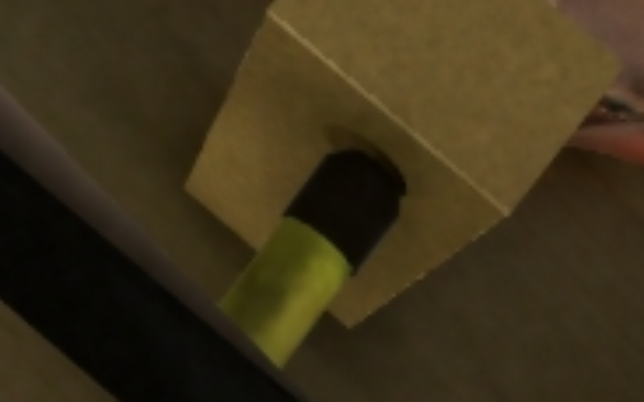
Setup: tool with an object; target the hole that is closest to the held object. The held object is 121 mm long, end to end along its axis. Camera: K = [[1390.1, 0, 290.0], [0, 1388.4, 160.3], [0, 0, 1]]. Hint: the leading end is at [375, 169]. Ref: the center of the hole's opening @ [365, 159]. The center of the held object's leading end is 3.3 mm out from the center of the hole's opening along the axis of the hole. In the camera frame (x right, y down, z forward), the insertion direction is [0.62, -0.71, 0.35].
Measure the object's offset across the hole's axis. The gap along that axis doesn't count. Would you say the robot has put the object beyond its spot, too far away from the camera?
No
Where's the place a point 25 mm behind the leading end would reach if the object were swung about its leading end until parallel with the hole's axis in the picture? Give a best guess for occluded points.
[264, 302]
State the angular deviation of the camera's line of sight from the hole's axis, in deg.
67.7°
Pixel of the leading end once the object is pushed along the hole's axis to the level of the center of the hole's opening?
[389, 153]
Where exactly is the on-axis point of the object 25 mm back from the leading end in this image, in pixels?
[261, 305]
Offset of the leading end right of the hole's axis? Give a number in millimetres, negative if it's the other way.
2.1
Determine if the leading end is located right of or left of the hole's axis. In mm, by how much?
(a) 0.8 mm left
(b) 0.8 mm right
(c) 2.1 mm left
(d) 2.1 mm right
d
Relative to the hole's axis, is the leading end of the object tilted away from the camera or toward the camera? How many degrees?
Toward, 5.5°
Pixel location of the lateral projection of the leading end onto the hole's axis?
[352, 175]
